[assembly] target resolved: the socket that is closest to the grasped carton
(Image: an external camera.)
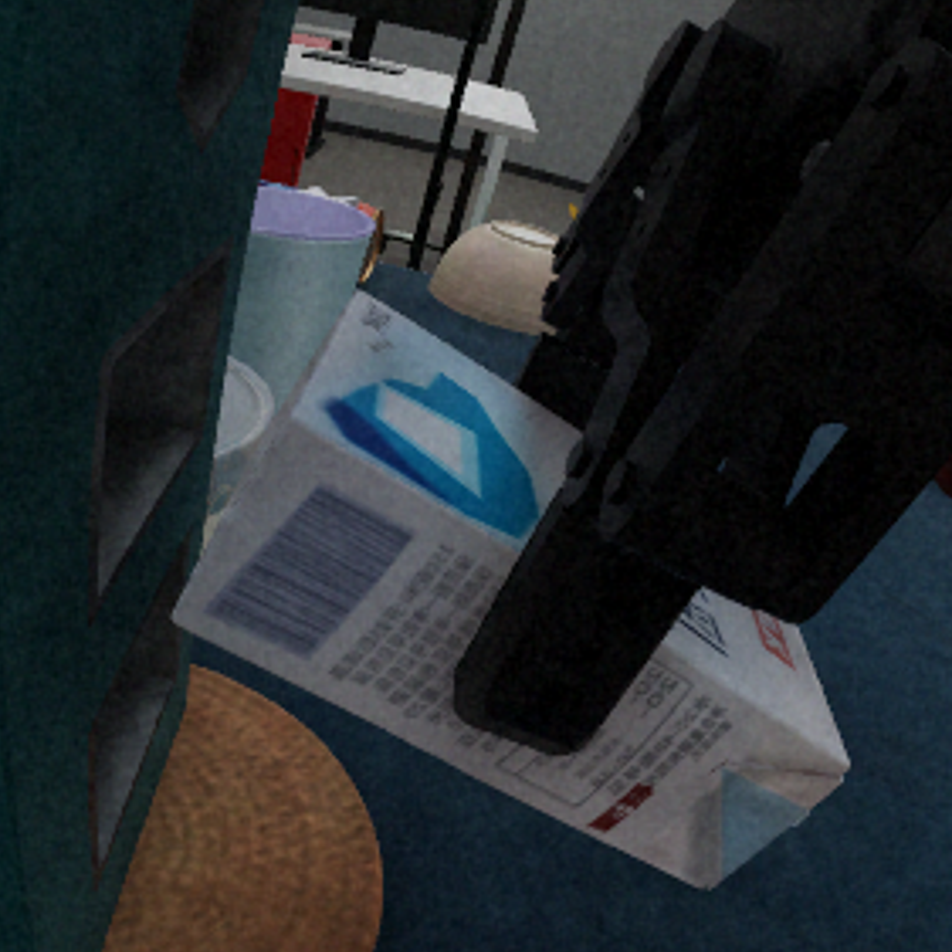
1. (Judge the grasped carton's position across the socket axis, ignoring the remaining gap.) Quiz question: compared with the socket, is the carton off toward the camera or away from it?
Toward it
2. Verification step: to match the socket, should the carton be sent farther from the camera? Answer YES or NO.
YES
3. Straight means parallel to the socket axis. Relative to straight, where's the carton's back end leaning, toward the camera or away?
It's leaning away from the camera.
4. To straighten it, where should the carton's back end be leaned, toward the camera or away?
It should be leaned toward the camera.
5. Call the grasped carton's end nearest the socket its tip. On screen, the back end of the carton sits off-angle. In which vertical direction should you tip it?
Up
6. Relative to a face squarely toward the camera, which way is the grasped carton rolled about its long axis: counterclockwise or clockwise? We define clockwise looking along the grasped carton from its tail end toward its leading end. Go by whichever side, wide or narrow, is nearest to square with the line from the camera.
Counterclockwise
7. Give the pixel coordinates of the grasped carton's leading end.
[269, 432]
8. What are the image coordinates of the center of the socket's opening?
[164, 405]
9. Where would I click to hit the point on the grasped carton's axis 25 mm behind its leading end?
[395, 506]
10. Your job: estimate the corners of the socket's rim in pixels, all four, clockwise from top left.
[111, 361], [227, 251], [199, 433], [96, 601]
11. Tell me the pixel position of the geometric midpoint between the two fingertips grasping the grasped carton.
[512, 592]
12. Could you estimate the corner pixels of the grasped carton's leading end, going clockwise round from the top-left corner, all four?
[357, 285], [291, 409], [166, 623], [255, 447]
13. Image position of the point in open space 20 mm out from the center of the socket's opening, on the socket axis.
[272, 427]
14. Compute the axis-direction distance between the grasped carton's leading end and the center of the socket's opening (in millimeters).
20.7
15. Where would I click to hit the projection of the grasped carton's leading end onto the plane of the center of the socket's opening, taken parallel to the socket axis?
[151, 408]
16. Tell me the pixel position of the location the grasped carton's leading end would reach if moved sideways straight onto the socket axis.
[276, 427]
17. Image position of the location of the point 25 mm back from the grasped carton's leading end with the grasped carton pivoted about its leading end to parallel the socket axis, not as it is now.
[415, 465]
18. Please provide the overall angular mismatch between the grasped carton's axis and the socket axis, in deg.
20
